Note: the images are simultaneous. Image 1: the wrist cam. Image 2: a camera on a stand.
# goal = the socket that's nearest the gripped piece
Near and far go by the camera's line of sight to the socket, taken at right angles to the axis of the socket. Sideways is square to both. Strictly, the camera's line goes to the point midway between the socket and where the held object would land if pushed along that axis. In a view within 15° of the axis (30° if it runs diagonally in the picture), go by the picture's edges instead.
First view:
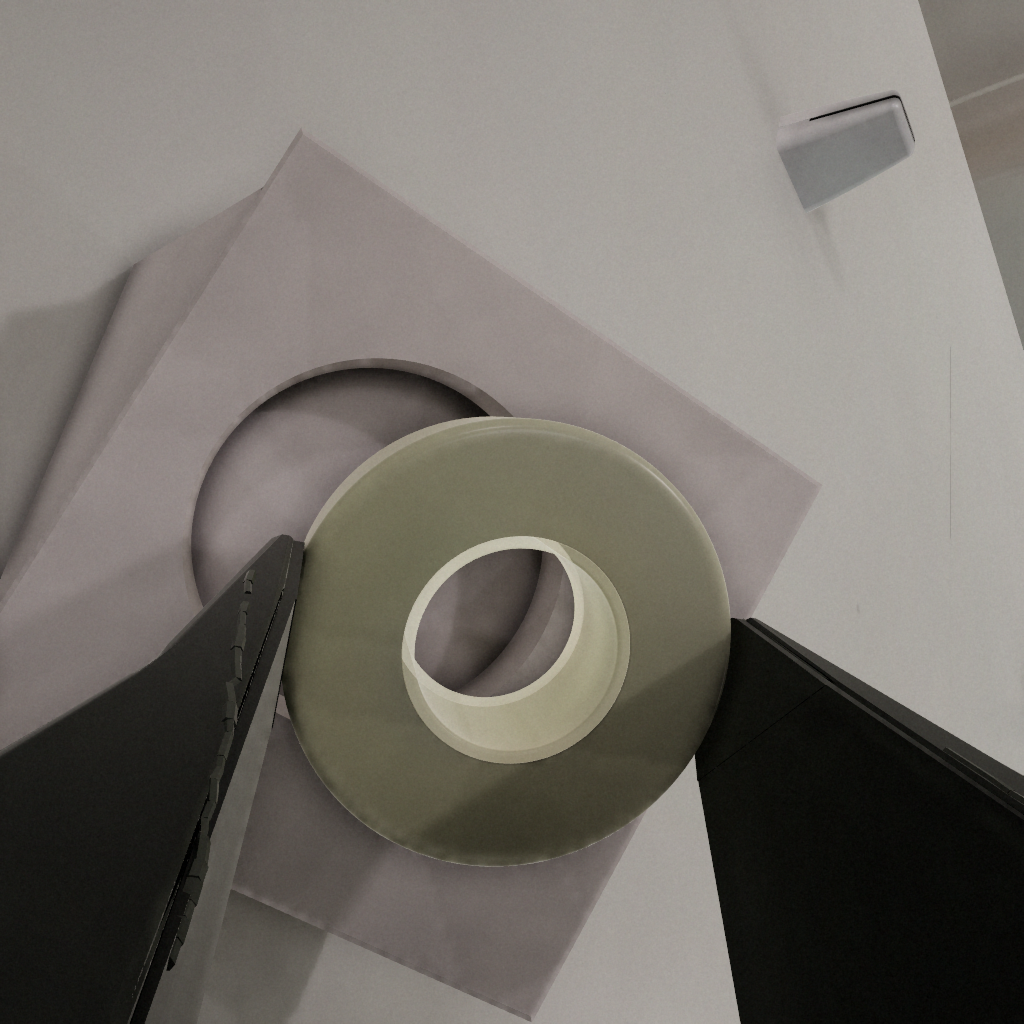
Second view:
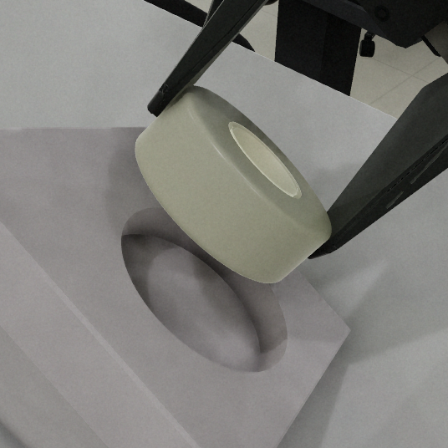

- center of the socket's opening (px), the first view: (384, 549)
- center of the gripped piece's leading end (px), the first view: (489, 611)
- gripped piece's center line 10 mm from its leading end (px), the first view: (504, 632)
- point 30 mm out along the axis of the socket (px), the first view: (416, 573)
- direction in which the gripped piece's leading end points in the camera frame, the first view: [-0.19, -0.12, 0.97]
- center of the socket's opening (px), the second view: (212, 285)
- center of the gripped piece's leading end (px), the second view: (213, 209)
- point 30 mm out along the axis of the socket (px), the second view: (294, 206)
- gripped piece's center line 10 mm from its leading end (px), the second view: (242, 182)
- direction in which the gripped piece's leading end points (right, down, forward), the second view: [-0.74, 0.64, 0.20]
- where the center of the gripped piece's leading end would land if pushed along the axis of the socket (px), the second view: (177, 245)
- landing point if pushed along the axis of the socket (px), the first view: (466, 596)

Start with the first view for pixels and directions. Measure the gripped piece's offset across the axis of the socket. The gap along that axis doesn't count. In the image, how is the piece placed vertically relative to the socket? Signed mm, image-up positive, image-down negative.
-6.7 mm

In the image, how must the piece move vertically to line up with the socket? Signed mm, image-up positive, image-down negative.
+6.7 mm

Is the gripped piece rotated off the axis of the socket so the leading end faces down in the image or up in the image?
up

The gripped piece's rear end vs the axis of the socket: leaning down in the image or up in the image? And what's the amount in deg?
4° down

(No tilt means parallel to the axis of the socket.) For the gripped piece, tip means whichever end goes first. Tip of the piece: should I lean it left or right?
Left.

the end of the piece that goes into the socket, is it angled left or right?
right

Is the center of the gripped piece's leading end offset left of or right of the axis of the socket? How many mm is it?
11.2 mm right

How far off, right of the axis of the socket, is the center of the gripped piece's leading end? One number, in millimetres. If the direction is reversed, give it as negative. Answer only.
11.2
